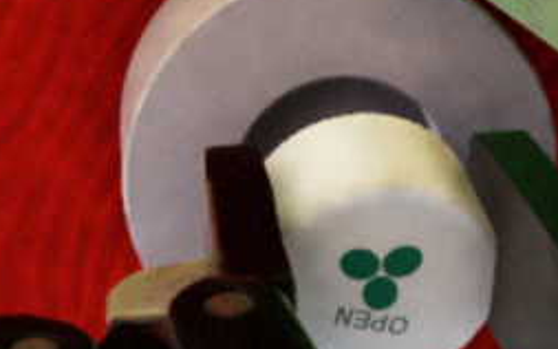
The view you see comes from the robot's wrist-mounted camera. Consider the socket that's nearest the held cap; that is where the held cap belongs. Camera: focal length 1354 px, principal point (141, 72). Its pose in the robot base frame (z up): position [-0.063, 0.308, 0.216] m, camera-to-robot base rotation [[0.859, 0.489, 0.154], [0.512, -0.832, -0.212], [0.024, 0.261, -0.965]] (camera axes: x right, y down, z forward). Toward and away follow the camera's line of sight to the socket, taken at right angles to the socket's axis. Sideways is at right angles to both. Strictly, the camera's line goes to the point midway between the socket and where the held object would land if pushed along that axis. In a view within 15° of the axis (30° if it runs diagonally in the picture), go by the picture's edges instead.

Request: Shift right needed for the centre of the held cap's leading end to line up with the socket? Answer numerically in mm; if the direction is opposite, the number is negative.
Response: 0.1

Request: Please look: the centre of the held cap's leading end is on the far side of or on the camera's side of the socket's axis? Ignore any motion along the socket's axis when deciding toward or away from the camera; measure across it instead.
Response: Camera's side

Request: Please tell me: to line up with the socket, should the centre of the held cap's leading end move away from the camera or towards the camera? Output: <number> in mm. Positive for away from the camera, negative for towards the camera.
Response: 2.2

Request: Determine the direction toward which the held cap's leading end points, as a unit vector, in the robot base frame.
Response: [-0.11, 0.15, -0.98]

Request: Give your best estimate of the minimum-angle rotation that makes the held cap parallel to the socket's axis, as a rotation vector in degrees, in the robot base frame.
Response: [-9, -6, 0]

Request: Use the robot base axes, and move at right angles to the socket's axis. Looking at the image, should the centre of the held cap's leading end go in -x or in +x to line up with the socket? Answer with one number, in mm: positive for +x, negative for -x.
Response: 1.9

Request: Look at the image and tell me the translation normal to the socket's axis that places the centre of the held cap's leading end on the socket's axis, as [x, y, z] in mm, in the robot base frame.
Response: [1.9, -1.1, 0.0]

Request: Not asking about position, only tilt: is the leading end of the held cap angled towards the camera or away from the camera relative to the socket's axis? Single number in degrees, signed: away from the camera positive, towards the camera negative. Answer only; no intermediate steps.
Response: -10.0
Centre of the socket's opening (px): (340, 180)
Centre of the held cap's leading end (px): (355, 210)
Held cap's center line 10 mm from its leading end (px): (369, 253)
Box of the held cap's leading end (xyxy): [241, 109, 469, 304]
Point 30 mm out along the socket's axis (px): (381, 262)
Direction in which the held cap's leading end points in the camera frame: [-0.04, -0.44, 0.90]

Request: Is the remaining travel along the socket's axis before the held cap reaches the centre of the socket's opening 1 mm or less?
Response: No
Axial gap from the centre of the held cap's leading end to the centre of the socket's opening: 17.2 mm
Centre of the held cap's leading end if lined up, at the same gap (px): (362, 224)
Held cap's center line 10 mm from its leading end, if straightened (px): (369, 239)
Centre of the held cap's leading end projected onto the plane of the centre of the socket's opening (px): (333, 167)
